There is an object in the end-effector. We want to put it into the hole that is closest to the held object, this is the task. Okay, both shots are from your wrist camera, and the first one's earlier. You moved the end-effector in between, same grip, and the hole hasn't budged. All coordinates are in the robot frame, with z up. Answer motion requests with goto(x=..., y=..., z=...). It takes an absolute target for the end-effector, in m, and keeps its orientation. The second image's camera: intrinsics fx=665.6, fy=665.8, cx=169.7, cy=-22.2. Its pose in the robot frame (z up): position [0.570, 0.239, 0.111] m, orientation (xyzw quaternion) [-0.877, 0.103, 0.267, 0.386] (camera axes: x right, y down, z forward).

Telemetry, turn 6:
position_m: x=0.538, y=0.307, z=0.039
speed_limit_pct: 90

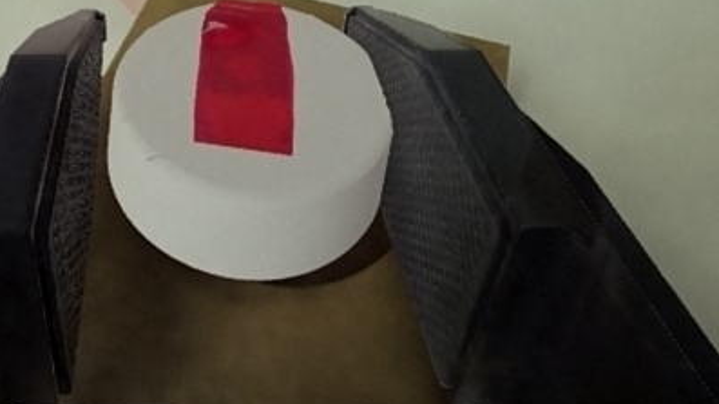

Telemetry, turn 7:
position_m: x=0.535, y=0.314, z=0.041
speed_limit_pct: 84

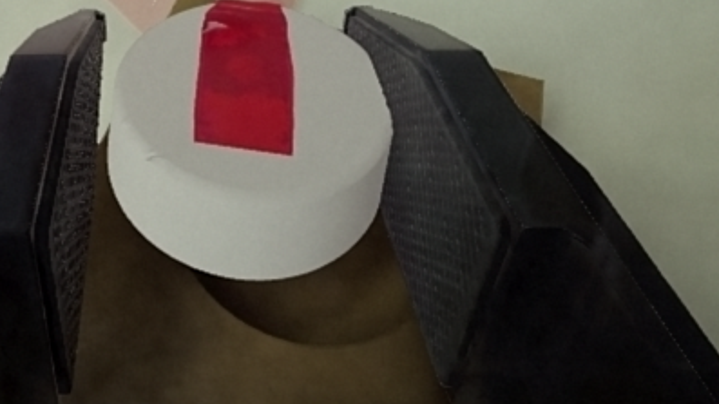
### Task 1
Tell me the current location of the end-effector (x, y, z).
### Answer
x=0.535, y=0.314, z=0.041
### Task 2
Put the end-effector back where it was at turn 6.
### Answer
goto(x=0.538, y=0.307, z=0.039)
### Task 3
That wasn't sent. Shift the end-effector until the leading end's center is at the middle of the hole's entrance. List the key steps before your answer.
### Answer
Now at x=0.535, y=0.314, z=0.041
Move by x=0.006, y=-0.004, z=-0.008
x: 0.535 + 0.006 = 0.541
y: 0.314 - 0.004 = 0.310
z: 0.041 - 0.008 = 0.033
Final answer: goto(x=0.541, y=0.310, z=0.033)
